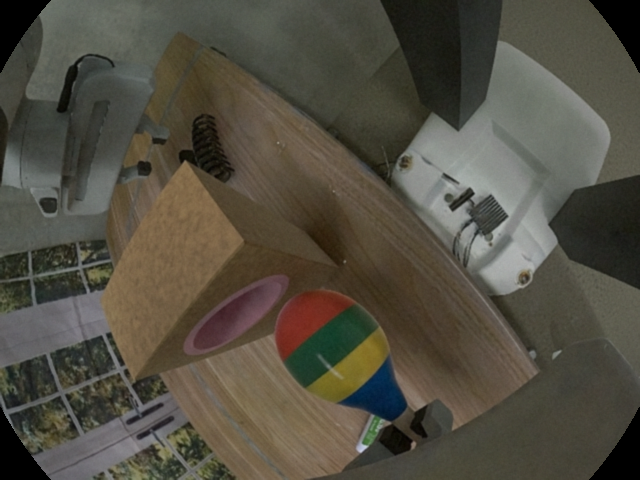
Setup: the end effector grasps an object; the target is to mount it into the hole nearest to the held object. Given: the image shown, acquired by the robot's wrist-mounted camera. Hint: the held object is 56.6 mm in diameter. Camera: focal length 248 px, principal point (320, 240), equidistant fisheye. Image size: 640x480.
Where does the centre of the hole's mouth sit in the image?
(239, 318)

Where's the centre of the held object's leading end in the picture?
(291, 300)

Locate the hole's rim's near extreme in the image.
(222, 307)

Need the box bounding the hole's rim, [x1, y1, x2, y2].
[193, 282, 281, 349]

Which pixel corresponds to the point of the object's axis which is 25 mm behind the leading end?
(318, 331)

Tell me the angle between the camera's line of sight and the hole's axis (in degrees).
74

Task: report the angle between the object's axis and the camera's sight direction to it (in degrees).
74

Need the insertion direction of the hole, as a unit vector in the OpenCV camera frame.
[-0.66, -0.68, 0.30]

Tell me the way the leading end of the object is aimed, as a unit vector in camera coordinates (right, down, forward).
[-0.66, -0.65, 0.37]

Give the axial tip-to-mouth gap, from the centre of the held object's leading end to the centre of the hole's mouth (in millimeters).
9

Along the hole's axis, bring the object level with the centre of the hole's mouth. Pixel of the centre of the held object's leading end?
(282, 290)

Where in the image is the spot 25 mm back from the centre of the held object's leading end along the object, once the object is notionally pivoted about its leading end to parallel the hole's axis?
(318, 332)

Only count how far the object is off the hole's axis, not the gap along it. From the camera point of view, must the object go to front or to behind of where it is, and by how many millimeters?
To front, 9 mm

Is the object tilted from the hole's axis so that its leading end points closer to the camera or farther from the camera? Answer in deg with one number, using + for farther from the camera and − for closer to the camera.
4

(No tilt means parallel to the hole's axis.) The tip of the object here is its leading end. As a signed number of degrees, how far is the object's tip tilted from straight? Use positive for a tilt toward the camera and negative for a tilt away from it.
-4°

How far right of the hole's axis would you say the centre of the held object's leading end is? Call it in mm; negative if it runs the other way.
30

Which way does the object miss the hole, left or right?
right
